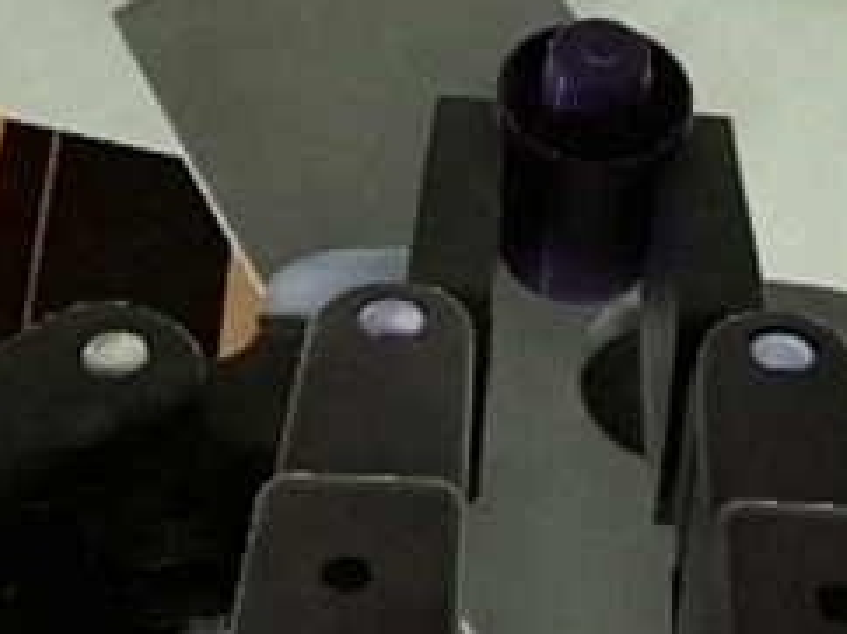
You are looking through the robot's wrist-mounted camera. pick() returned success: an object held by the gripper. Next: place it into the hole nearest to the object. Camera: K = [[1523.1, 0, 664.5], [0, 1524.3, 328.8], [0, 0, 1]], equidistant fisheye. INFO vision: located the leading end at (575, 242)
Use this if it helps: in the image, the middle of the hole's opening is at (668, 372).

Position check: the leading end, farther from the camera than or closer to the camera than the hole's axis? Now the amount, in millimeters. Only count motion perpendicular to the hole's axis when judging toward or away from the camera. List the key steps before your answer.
Leading end at (575, 242), hole at (668, 372)
Gap along the axis ≈ 31.1 mm
Pushed straight in, it lands at (567, 328)
Its miss has a component of 22.8 px farther from the camera
Scale that way ≈ 7.77 px/mm
Offset = 22.8 / 7.77 = 2.9 mm
Final answer: Farther, 2.9 mm
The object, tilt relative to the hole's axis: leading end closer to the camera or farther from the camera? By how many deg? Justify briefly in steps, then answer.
If it were straight, the object would be seen about 20° from end-on
It's seen about 37° from end-on
Its tail end leans 37 - 20 = 17° farther from the camera, so its leading end points closer to the camera
Final answer: Closer, 17°
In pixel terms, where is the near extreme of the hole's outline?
(651, 458)
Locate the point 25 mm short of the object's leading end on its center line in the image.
(596, 81)
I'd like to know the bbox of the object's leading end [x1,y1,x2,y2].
[497, 182, 652, 307]
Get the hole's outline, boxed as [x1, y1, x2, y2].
[578, 287, 756, 460]
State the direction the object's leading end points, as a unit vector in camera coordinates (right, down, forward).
[-0.13, 0.55, 0.83]
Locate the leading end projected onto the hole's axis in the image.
(694, 294)
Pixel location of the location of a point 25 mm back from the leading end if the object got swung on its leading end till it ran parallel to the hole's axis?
(584, 147)
